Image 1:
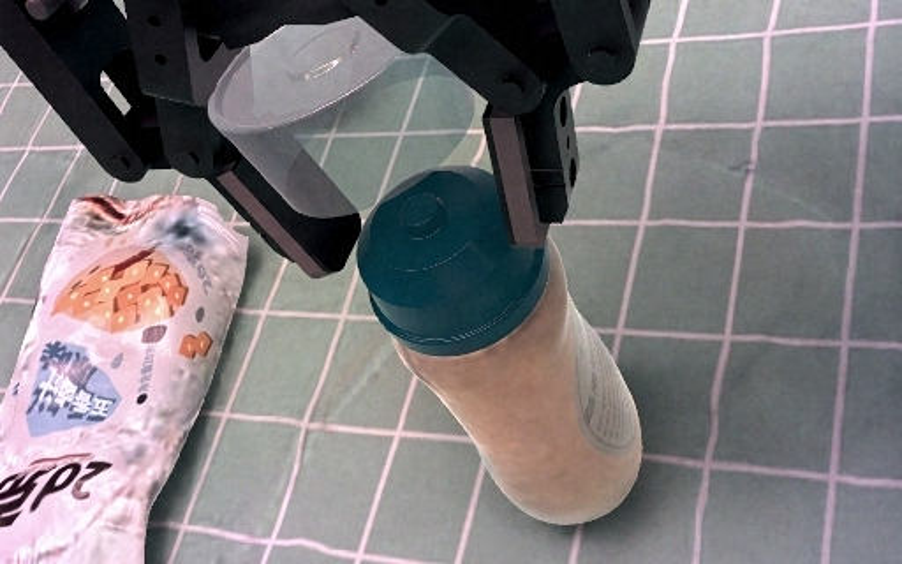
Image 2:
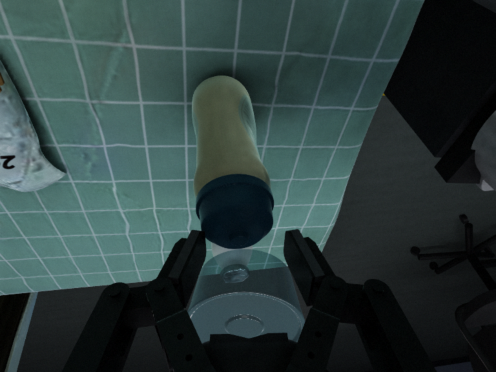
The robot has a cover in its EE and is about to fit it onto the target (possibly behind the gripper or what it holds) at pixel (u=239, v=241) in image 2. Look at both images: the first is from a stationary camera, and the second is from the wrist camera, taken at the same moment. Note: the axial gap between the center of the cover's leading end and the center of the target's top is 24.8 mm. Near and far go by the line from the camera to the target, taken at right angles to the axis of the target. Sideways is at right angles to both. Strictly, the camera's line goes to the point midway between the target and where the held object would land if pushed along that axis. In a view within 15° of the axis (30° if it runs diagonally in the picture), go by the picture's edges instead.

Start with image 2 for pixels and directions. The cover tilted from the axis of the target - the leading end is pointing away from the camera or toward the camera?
away
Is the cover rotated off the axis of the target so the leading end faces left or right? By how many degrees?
right, 7 deg
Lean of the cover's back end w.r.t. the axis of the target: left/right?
left
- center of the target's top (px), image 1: (419, 209)
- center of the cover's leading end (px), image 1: (378, 143)
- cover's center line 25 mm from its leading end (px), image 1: (322, 51)
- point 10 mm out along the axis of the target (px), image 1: (403, 184)
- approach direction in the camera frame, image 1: [0.35, 0.52, 0.78]
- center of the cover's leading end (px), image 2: (245, 282)
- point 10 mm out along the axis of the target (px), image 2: (241, 257)
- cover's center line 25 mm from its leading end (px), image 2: (244, 327)
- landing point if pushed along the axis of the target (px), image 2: (239, 241)
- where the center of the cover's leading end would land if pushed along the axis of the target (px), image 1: (419, 208)
